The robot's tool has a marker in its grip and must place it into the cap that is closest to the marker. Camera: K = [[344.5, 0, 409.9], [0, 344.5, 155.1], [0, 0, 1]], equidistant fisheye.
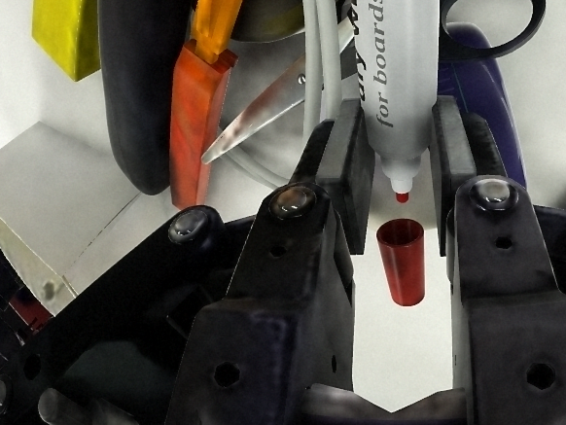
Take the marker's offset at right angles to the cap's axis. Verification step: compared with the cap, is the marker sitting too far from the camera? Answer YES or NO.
YES

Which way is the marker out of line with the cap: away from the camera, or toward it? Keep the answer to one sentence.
It is out of line away from the camera.

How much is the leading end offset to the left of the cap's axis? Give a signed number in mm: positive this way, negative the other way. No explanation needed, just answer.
-2.0

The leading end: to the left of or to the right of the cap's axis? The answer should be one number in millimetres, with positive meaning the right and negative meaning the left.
2.0

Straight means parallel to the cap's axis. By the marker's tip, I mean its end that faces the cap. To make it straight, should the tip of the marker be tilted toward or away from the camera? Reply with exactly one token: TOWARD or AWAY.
TOWARD

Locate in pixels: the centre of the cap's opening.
(400, 231)

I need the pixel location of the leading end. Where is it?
(402, 200)

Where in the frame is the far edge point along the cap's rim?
(398, 220)

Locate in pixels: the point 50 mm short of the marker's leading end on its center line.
(397, 50)

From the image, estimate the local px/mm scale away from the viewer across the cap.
1.9

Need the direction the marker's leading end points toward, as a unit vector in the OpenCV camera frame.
[0.01, 0.77, 0.64]

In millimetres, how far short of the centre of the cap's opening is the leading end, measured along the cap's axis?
6.7 mm

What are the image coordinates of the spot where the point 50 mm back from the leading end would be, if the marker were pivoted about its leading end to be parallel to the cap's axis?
(385, 38)

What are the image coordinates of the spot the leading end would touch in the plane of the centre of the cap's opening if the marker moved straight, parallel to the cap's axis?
(404, 217)
